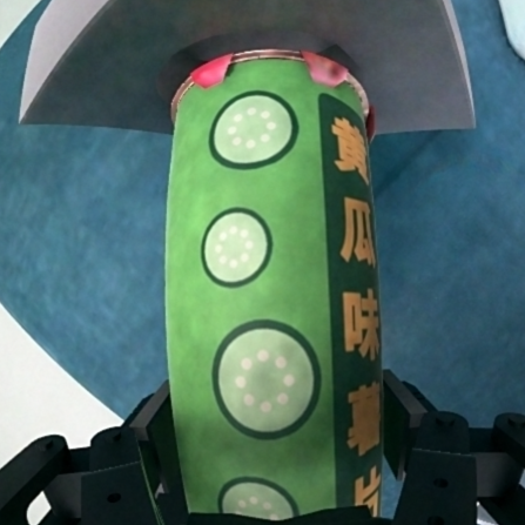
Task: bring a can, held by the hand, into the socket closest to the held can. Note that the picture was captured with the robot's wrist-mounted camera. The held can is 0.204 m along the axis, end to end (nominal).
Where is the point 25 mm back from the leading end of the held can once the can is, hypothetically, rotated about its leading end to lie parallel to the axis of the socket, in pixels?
(275, 181)
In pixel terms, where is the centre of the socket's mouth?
(260, 83)
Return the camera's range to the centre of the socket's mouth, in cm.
12.7 cm
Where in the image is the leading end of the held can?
(272, 115)
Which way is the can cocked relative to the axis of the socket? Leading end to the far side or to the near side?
Far side
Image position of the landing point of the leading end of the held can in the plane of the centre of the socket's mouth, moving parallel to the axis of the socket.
(271, 86)
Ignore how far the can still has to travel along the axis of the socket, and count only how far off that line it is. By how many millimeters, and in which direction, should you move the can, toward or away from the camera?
3.5 mm toward the camera
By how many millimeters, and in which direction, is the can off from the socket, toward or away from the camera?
3.5 mm away from the camera
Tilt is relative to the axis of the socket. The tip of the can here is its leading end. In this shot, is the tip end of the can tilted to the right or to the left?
It's tilted to the right.
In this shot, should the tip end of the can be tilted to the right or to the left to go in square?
It should be tilted to the left.
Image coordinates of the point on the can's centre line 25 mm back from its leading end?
(272, 175)
